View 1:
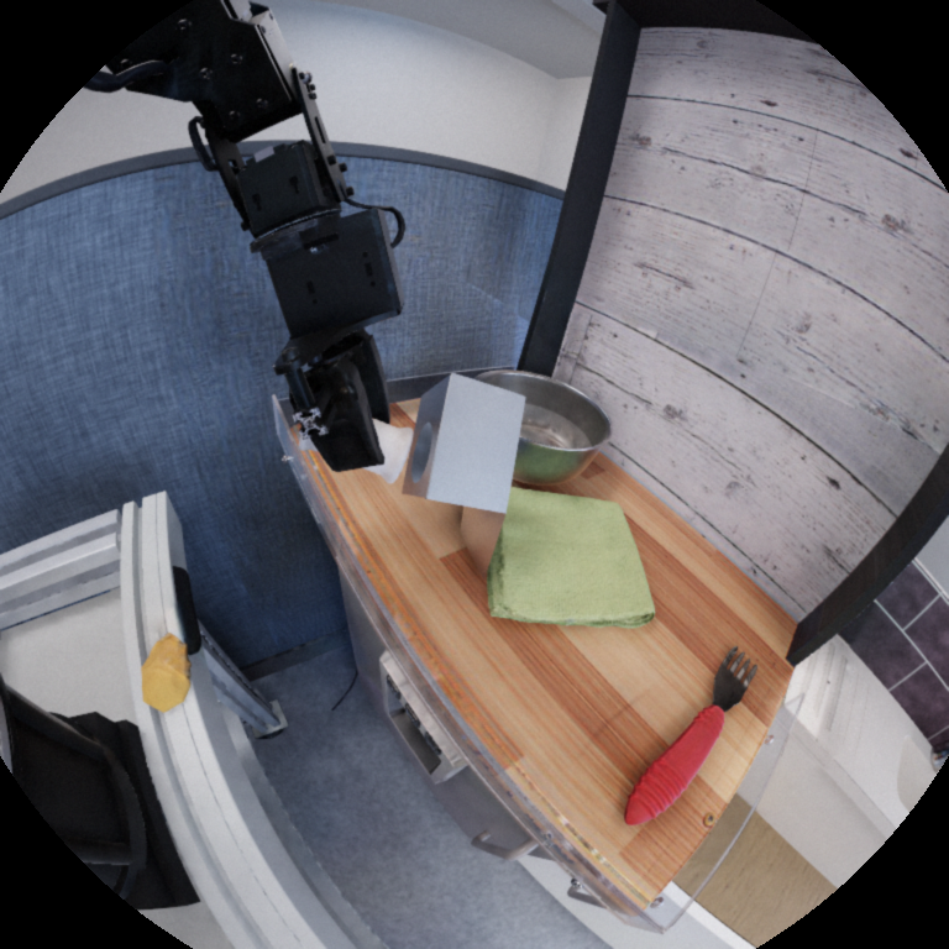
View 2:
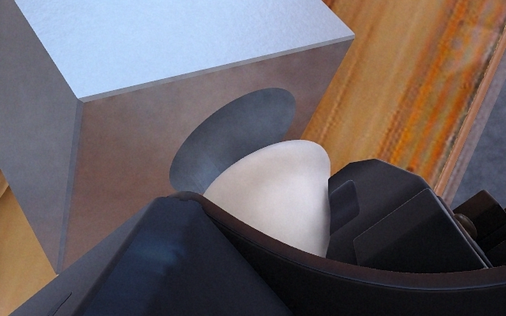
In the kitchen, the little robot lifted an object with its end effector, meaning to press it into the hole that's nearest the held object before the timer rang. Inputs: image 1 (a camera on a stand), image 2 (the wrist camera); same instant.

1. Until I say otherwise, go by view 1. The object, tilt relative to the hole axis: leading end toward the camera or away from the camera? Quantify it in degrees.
toward, 1°

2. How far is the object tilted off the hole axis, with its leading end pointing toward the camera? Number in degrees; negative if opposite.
+1

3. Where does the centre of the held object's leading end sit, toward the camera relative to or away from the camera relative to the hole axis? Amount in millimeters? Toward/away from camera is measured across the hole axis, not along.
away, 5.4 mm

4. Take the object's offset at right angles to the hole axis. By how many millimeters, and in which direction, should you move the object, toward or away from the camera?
5.4 mm toward the camera

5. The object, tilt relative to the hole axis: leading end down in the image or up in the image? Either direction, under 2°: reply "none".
down

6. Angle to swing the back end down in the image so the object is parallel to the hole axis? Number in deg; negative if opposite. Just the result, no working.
+8

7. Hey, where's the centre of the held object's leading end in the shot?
(401, 456)

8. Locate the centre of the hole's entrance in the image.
(421, 452)

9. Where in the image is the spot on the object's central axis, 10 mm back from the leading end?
(383, 449)

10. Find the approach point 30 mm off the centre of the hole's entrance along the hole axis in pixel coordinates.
(363, 439)

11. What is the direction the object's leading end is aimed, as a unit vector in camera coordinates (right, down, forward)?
[0.87, 0.34, 0.37]

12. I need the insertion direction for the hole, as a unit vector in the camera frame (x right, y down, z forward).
[0.90, 0.20, 0.39]

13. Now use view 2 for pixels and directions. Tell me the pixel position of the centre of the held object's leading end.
(261, 184)

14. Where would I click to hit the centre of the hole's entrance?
(235, 144)

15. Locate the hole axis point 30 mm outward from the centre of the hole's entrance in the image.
(323, 258)

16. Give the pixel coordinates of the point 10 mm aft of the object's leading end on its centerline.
(283, 223)

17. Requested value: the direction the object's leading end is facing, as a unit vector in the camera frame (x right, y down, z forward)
[-0.44, -0.76, 0.48]

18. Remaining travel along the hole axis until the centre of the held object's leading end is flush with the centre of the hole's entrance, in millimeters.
8.1 mm

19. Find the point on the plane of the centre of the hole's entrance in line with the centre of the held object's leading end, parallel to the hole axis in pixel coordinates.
(240, 157)

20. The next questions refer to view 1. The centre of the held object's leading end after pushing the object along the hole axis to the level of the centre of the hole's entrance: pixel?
(416, 459)
